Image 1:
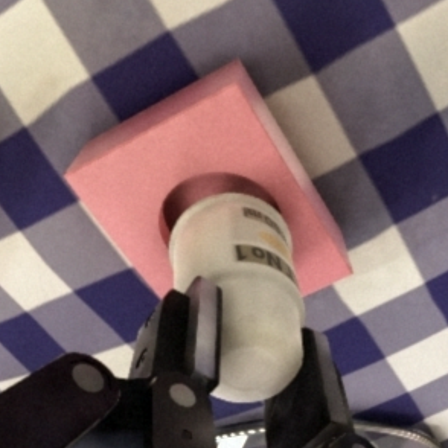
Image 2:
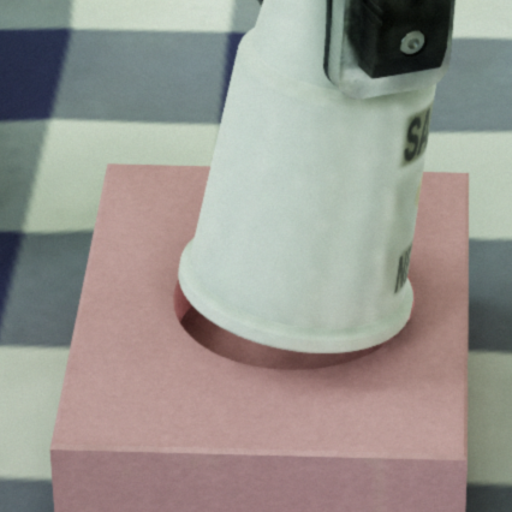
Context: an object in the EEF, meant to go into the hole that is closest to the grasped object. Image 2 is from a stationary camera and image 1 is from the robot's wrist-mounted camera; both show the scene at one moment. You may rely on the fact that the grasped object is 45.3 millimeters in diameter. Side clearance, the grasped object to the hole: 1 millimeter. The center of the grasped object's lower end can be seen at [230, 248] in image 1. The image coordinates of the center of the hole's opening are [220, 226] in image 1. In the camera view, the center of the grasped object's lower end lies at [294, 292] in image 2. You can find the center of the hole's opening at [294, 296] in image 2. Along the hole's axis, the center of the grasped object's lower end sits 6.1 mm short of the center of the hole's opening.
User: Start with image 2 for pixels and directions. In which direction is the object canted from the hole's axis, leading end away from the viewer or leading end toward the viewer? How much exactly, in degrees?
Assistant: 6° toward

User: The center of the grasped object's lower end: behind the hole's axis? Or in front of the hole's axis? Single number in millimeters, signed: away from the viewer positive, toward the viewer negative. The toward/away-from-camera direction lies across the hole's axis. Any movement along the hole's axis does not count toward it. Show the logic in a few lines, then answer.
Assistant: Image 2: leading end at [294, 292], hole at [294, 296]
Image 1: leading end at [230, 248], hole at [220, 226]
Let g be the gap along the axis, d the offset away from image 2's camera, and s the offset to the right in image 2
s ≈ 0.1 mm
In image 2 it looks 0.8 mm out along the axis: 0.81 g + 0.59 d = 0.8
In image 1 it looks 8.0 mm out along the axis: 0.55 g - 0.65 d - 0.52 s = 8.0
Solving: g = 6.2 mm, d = -7.1 mm
So: -7.1

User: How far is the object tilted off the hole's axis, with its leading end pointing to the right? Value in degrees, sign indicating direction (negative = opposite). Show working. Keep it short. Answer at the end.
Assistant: Leading end at [294, 292]
30 mm back along its center line: [320, 155]
If it were straight, that would be at [293, 161]
The difference has a component of 27.2 px to the right
At about 5.36 px/mm, that's 27.2 / 5.36 = 5.1 mm
Its rear end leans asin(5.1 / 30) = 10° that way, so its leading end points to the left
So: -10
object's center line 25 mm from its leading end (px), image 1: [234, 281]
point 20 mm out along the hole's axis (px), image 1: [217, 258]
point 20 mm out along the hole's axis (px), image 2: [293, 212]
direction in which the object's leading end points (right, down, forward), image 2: [-0.18, 0.86, 0.48]
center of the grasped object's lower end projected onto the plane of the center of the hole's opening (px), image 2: [294, 317]
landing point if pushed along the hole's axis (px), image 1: [230, 239]

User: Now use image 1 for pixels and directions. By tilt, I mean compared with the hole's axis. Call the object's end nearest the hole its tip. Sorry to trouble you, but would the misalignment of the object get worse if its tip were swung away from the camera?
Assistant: Yes

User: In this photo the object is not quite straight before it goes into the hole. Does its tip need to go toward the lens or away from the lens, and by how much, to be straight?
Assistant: Toward the lens, 11°
